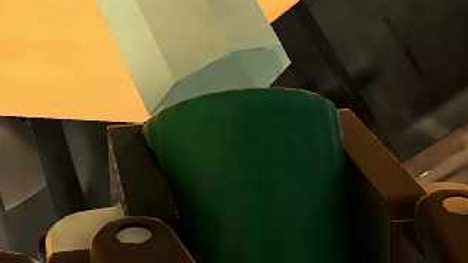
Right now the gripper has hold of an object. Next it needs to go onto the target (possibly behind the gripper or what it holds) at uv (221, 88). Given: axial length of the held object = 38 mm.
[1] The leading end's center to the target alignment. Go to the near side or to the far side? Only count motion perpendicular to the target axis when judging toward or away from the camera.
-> far side
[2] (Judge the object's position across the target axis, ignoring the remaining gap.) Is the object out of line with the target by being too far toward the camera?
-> Yes
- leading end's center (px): [238, 117]
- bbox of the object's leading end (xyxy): [141, 83, 336, 144]
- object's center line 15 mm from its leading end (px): [249, 202]
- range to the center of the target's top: 17.0 cm
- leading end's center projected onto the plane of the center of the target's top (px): [219, 82]
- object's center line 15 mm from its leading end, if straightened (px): [278, 194]
